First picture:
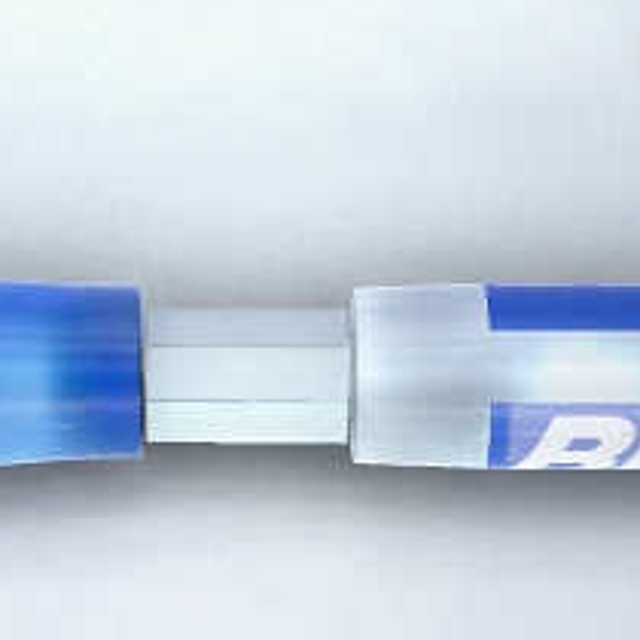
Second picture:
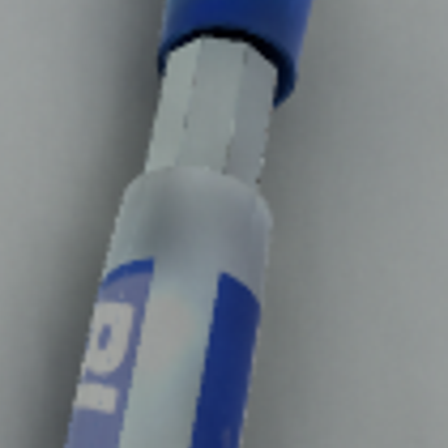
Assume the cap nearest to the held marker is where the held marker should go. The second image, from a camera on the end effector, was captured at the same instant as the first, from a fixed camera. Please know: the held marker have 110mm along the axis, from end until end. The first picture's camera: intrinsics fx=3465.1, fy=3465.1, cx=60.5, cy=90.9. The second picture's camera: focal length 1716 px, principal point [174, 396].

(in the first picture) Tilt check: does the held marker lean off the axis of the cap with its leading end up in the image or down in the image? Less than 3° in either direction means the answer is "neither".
neither
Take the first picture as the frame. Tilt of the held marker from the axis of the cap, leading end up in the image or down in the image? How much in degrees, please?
0°
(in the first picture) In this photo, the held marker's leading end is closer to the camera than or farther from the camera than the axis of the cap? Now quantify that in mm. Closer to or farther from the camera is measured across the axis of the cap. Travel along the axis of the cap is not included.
0.1 mm farther
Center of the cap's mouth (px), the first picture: [140, 371]
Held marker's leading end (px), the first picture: [148, 375]
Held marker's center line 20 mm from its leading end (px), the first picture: [365, 376]
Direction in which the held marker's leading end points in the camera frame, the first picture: [-1.00, 0.00, 0.04]
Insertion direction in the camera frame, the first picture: [-1.00, 0.01, 0.04]
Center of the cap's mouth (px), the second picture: [226, 71]
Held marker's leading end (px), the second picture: [222, 76]
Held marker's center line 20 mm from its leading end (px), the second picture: [194, 221]
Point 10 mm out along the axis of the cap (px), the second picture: [214, 141]
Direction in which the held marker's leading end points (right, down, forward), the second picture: [0.16, -0.86, 0.49]
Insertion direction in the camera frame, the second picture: [0.15, -0.86, 0.49]
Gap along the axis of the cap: 0.7 mm
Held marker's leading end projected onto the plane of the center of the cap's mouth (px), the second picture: [222, 71]
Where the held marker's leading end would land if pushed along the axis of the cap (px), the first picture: [140, 375]
